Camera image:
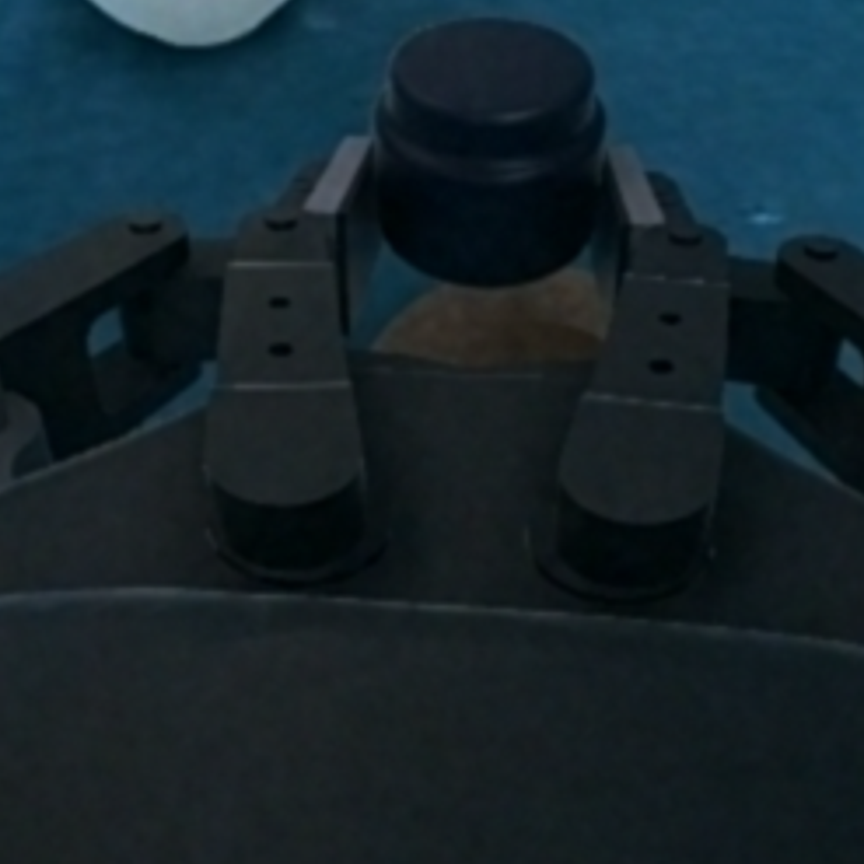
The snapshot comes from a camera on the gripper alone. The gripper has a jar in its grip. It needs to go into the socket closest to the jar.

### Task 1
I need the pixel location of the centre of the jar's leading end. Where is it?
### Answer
x=486, y=220
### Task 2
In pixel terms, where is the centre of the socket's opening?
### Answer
x=541, y=401
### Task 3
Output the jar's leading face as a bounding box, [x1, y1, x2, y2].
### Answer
[379, 158, 592, 294]
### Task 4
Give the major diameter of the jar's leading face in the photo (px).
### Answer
213 px
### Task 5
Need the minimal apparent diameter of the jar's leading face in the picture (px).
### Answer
135 px
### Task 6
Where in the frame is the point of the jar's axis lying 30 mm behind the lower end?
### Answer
x=491, y=83
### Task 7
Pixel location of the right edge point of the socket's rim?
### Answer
x=645, y=404
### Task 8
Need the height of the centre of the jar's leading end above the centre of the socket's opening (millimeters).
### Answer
32.8 mm
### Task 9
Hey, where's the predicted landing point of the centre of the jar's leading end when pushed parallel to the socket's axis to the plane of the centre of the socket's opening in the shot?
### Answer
x=483, y=322
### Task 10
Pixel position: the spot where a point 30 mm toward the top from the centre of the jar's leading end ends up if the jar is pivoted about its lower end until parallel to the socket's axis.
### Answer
x=490, y=95
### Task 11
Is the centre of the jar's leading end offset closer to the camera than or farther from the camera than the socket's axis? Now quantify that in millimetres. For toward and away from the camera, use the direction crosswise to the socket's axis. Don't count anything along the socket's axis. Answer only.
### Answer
farther, 19.3 mm
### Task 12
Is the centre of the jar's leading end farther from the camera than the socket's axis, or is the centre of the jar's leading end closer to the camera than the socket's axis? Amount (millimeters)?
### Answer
farther, 19.3 mm
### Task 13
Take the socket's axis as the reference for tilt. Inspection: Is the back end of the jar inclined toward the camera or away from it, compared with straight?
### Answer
The back end is inclined 7° away from the camera.
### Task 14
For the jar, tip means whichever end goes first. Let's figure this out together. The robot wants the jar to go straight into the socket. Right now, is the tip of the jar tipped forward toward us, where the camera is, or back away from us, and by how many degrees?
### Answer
Forward toward us, 7 degrees.
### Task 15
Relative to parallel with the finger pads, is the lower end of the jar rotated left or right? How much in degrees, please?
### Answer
0°
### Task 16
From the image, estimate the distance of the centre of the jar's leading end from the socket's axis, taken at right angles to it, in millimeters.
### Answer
23.4 mm
